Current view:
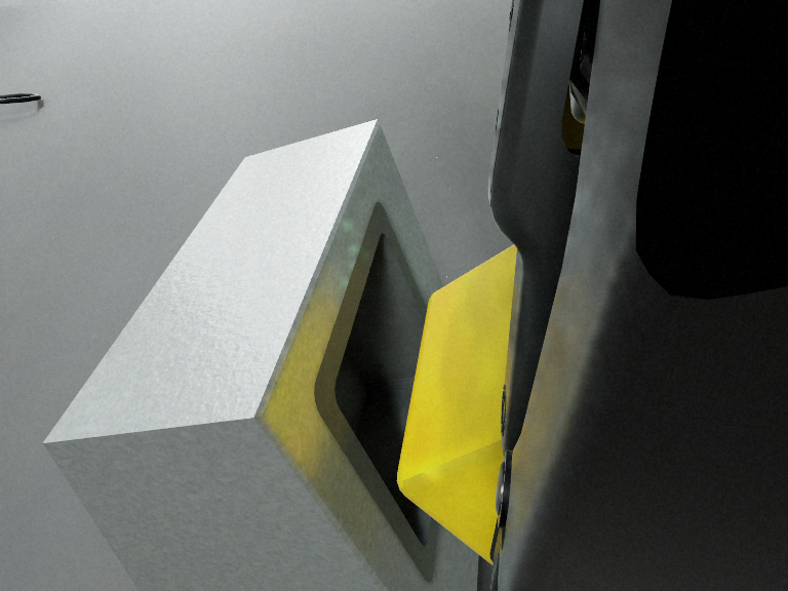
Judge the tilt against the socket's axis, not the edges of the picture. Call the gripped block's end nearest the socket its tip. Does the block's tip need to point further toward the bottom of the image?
No
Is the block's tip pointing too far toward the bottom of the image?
Yes
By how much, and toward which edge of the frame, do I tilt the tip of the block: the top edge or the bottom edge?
16° toward the top edge
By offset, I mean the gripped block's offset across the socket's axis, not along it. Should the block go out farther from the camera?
Yes
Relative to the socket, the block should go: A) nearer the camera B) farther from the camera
B
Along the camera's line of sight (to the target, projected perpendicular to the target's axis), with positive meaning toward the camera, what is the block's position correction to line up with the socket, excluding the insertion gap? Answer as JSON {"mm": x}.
{"mm": -7.7}
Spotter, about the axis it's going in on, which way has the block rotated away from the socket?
Clockwise
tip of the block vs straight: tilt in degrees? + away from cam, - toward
+16°
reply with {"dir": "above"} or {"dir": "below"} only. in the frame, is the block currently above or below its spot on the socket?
{"dir": "below"}
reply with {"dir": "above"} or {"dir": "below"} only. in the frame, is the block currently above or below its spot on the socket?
{"dir": "below"}
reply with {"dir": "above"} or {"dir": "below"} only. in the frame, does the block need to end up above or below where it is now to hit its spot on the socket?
{"dir": "above"}
